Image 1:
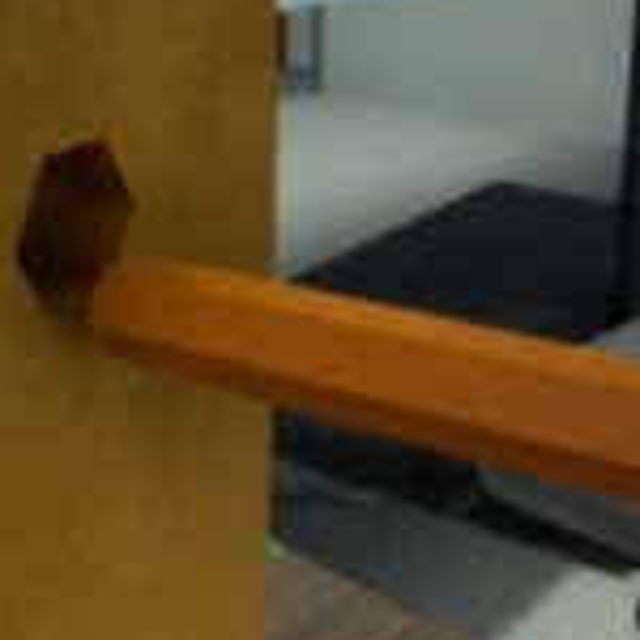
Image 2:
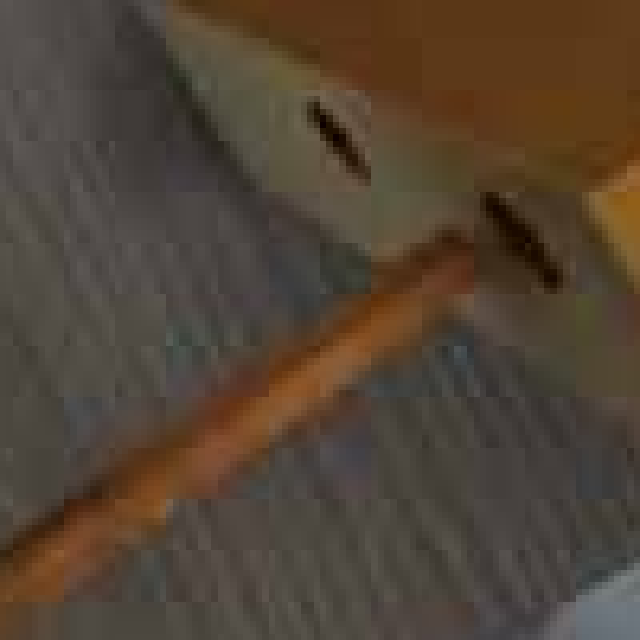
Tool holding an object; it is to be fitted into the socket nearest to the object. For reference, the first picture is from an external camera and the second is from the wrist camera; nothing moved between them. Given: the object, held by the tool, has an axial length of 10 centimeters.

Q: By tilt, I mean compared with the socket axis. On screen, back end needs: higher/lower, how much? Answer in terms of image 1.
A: Lower, 2.1°

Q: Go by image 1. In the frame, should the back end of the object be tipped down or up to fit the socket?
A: down

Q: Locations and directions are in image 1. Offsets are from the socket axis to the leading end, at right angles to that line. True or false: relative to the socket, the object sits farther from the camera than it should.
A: True

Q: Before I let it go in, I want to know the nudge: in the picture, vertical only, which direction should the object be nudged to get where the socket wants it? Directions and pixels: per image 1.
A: Up

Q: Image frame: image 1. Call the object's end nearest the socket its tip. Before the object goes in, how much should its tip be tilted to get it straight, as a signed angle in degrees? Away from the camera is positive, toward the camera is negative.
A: -2.6°
